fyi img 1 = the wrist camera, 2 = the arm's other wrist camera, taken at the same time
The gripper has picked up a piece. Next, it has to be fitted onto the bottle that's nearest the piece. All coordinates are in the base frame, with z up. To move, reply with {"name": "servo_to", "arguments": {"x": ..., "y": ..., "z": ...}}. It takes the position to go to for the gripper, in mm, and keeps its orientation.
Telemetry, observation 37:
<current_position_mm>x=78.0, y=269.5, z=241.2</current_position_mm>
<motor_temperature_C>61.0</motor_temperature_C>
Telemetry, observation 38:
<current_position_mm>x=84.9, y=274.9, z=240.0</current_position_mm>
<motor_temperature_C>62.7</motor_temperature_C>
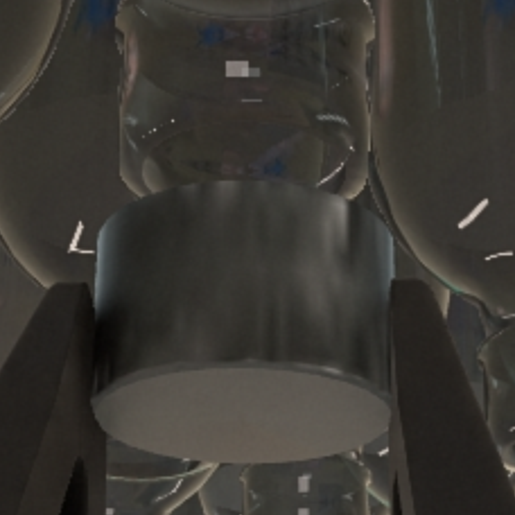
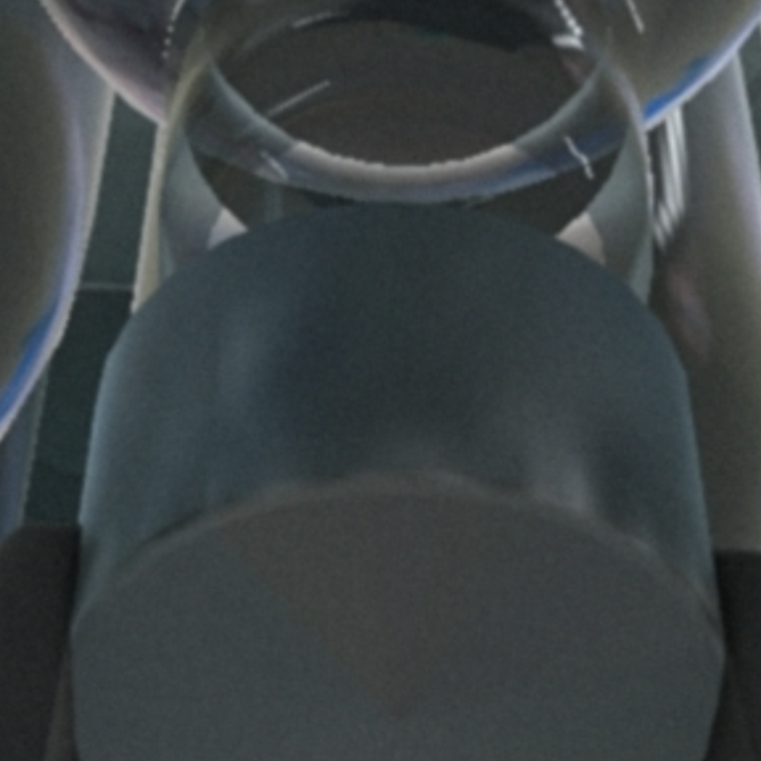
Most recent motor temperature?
62.7 C
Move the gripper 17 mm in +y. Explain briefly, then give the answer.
Now at x=84.9, y=274.9, z=240.0
Move by x=0.0, y=17.0, z=0.0
x: 84.9 + 0.0 = 84.9
y: 274.9 + 17.0 = 291.9
z: 240.0 + 0.0 = 240.0
Answer: {"name": "servo_to", "arguments": {"x": 84.9, "y": 291.9, "z": 240.0}}
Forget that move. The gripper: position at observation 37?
x=78.0, y=269.5, z=241.2
